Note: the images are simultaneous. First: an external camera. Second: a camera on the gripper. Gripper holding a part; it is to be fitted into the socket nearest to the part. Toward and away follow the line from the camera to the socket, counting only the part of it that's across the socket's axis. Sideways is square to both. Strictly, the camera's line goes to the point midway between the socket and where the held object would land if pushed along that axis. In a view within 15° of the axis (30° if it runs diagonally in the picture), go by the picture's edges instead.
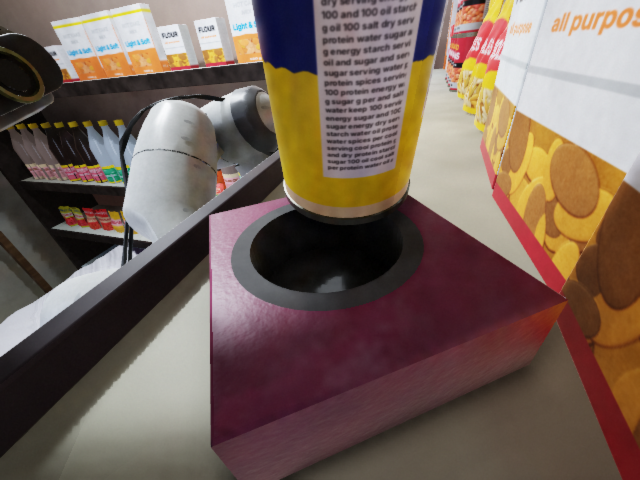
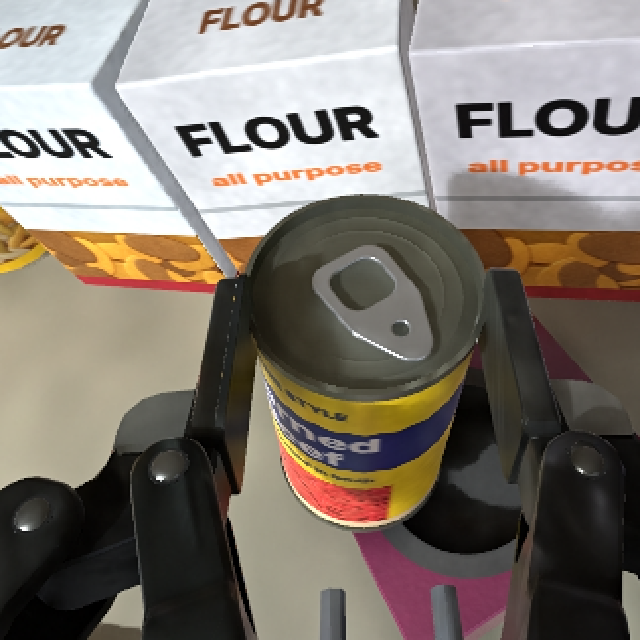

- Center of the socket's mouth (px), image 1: (325, 238)
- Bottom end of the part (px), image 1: (345, 182)
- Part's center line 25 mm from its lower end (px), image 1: (346, 125)
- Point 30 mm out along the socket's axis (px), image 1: (316, 155)
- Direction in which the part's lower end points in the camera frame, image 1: [0.06, 0.67, 0.74]
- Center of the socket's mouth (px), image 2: (461, 463)
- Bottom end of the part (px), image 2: (361, 447)
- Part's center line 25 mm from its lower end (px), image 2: (362, 414)
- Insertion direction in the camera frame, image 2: [0.21, 0.57, 0.80]
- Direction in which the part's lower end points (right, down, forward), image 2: [0.00, 0.63, 0.77]
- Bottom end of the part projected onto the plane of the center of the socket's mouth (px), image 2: (366, 454)
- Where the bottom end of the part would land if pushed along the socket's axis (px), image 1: (346, 198)

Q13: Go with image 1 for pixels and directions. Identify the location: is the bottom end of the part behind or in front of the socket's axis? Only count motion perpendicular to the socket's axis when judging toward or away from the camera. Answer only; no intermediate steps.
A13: Behind

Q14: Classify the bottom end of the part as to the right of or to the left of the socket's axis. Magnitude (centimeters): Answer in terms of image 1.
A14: Right, 0.94 cm

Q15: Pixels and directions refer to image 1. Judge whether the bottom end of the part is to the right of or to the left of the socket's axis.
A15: Right

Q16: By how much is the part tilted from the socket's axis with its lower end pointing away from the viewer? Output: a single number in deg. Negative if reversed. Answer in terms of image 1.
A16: 13

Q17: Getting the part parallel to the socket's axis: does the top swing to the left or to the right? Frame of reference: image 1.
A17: Left

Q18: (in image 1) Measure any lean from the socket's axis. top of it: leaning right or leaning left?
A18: right
